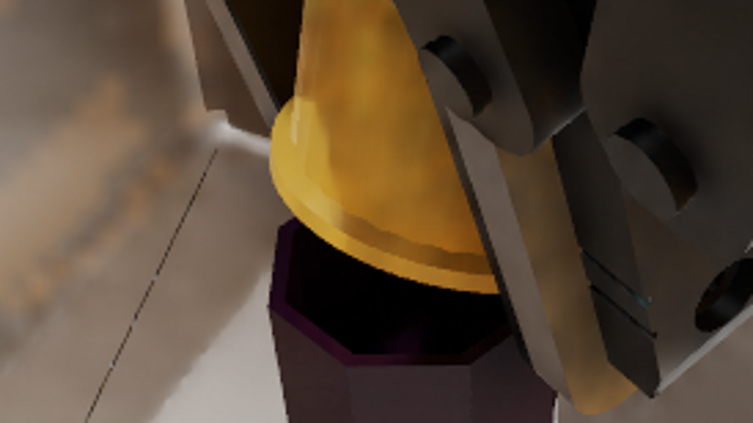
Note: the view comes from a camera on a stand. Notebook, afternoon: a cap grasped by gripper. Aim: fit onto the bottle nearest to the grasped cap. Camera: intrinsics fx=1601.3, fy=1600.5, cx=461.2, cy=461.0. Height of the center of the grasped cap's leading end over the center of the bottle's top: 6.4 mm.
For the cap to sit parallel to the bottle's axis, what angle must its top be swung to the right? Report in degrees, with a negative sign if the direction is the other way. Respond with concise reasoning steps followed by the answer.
Bottom at (464, 177)
10 mm back along its center line: (484, 71)
If it were straight, that would be at (460, 80)
The difference has a component of 25.1 px to the right
At about 12.41 px/mm, that's 25.1 / 12.41 = 2.0 mm
Its top leans asin(2.0 / 10) = 12° that way, so its bottom points to the left
Final answer: -12
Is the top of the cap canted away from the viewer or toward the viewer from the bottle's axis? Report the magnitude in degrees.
8 degrees away
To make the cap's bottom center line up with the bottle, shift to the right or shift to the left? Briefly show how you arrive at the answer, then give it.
Bottom at (464, 177), bottle at (412, 263)
Gap along the axis ≈ 6.4 mm
Pushed straight on, it lands at (466, 234)
Its miss has a component of 55.9 px to the right
Scale that way ≈ 11.45 px/mm
Offset = 55.9 / 11.45 = 4.9 mm
Final answer: Left
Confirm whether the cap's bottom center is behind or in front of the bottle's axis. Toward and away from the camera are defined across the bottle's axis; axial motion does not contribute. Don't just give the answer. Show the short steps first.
Bottom at (464, 177), bottle at (412, 263)
Gap along the axis ≈ 6.4 mm
Pushed straight on, it lands at (466, 234)
Its miss has a component of 26.5 px away from the viewer
Scale that way ≈ 7.77 px/mm
Offset = 26.5 / 7.77 = 3.4 mm
Final answer: Behind
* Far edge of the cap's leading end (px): (451, 81)
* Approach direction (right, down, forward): [0.03, 0.64, 0.77]
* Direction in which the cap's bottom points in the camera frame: [-0.16, 0.74, 0.66]
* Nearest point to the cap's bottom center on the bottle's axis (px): (407, 207)
